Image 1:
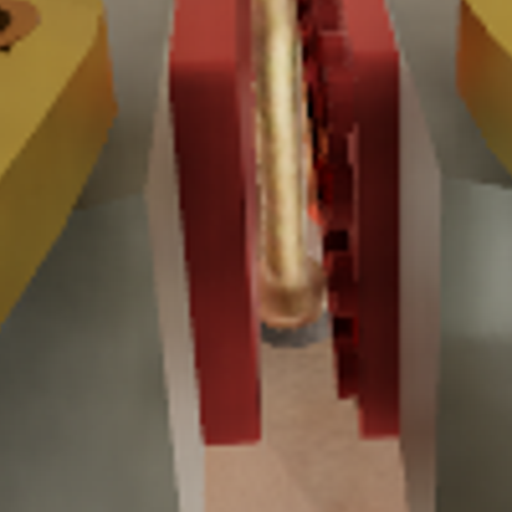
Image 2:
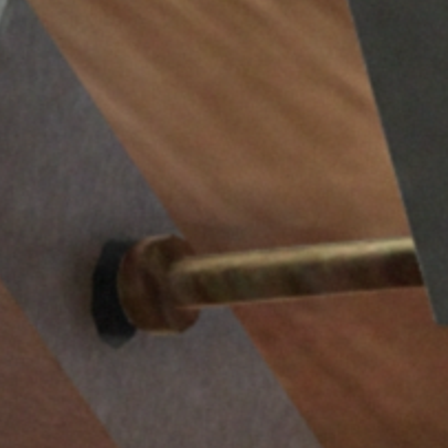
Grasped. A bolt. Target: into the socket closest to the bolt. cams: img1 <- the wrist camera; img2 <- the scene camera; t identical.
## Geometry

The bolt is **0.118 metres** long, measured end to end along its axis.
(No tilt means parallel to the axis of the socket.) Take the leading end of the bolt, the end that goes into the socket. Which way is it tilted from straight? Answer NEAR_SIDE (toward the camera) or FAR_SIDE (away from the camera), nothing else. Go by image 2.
FAR_SIDE
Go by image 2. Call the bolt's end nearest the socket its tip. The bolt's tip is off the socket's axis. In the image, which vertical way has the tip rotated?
Down
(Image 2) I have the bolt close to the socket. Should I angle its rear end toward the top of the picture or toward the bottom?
Bottom
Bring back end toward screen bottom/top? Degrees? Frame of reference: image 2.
Toward screen bottom, 8°
